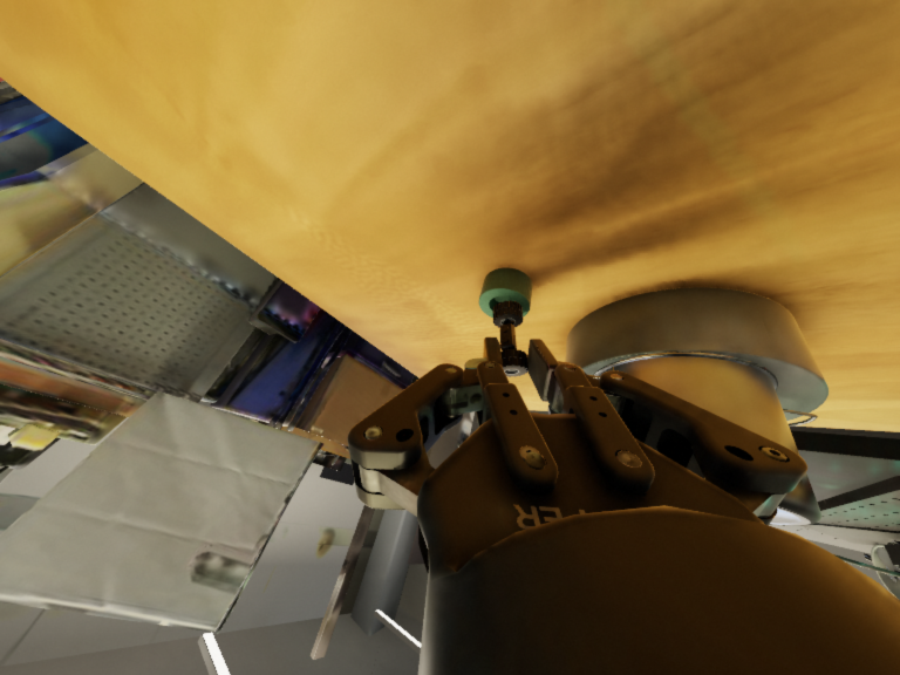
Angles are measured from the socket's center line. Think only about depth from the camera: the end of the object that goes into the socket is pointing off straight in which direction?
Toward the camera
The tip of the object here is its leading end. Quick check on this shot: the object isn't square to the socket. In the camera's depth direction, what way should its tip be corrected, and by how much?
Away from the camera, 2.7°
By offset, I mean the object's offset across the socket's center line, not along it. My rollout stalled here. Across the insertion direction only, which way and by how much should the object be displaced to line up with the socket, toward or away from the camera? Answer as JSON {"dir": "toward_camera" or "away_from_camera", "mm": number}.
{"dir": "away_from_camera", "mm": 2.2}
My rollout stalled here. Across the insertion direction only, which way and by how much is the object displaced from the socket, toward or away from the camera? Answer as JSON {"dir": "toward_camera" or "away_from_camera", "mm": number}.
{"dir": "toward_camera", "mm": 2.2}
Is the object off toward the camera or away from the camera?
toward the camera
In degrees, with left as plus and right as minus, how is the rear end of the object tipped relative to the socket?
-11.9°
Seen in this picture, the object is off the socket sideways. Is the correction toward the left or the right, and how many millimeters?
Toward the left, 2.9 mm
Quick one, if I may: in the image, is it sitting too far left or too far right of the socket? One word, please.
right
